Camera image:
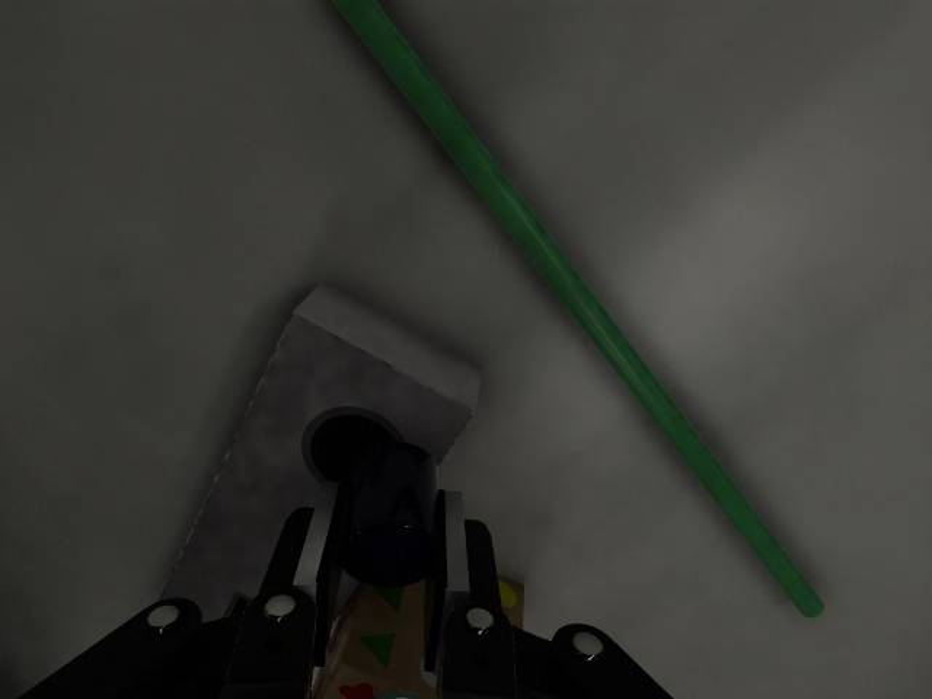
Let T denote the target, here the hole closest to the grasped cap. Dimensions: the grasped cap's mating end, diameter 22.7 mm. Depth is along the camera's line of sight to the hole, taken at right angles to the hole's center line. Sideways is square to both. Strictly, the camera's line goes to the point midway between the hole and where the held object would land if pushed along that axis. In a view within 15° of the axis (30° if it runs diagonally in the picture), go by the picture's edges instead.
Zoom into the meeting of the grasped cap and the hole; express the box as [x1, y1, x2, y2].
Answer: [210, 330, 560, 680]
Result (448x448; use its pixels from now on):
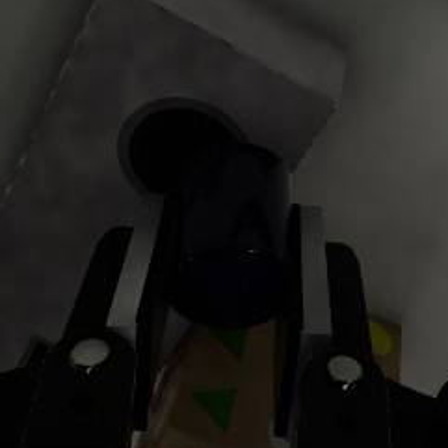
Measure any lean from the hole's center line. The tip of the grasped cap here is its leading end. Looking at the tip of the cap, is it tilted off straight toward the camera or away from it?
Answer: Toward
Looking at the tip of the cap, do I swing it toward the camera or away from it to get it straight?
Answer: Away
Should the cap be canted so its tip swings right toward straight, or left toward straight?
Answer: Right
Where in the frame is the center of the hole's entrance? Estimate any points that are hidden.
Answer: (185, 158)
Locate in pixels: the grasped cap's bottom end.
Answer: (236, 182)
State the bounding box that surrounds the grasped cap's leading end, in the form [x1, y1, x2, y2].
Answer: [181, 141, 291, 220]
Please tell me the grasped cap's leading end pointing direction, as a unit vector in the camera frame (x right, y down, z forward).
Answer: [-0.05, -0.56, 0.83]
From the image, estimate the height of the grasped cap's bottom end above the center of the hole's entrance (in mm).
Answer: 6.7
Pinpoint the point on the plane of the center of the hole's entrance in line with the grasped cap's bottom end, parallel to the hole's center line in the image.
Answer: (242, 163)
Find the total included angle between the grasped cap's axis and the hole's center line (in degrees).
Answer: 13
